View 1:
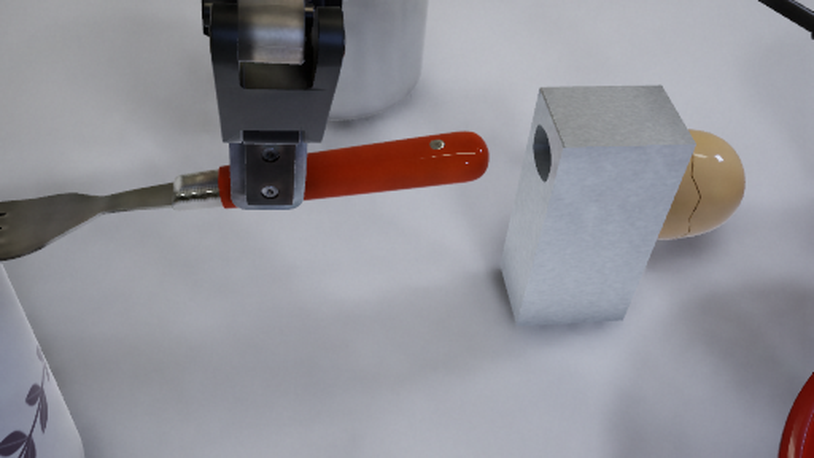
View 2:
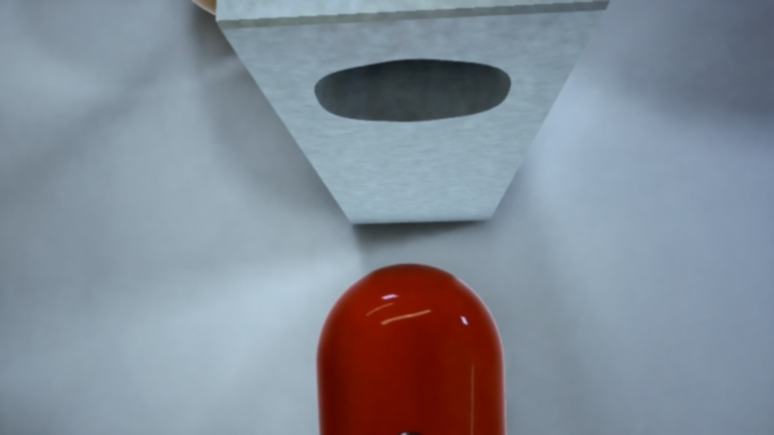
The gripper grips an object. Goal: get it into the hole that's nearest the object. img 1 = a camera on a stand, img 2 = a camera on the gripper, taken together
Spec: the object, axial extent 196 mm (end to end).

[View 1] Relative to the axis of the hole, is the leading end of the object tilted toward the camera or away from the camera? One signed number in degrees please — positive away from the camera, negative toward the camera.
-4
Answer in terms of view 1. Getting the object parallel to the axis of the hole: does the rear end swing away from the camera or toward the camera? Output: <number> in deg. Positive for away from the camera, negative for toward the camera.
-4
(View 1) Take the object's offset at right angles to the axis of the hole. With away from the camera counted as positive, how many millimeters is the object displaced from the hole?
1.0 mm
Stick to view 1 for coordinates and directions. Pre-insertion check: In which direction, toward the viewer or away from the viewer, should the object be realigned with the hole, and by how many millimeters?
Toward the viewer, 1.0 mm
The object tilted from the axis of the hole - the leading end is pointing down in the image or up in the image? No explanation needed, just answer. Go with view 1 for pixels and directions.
up
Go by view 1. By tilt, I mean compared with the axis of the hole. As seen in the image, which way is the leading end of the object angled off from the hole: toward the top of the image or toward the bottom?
top
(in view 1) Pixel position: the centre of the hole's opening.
[541, 153]
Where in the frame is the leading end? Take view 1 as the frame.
[488, 153]
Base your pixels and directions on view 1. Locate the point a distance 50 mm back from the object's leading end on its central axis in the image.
[335, 174]
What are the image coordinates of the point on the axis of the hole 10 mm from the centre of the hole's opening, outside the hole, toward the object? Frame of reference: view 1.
[512, 154]
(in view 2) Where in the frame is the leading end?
[405, 263]
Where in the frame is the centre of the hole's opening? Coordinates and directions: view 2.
[412, 94]
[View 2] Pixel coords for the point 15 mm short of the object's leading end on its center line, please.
[411, 419]
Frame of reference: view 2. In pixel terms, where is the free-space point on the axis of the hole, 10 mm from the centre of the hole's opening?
[414, 188]
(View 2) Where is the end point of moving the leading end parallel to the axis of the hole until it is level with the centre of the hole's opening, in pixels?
[401, 96]
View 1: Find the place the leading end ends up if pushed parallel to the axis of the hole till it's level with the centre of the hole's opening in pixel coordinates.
[540, 151]
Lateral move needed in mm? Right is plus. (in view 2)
1.1 mm
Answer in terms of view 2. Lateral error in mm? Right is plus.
-1.1 mm
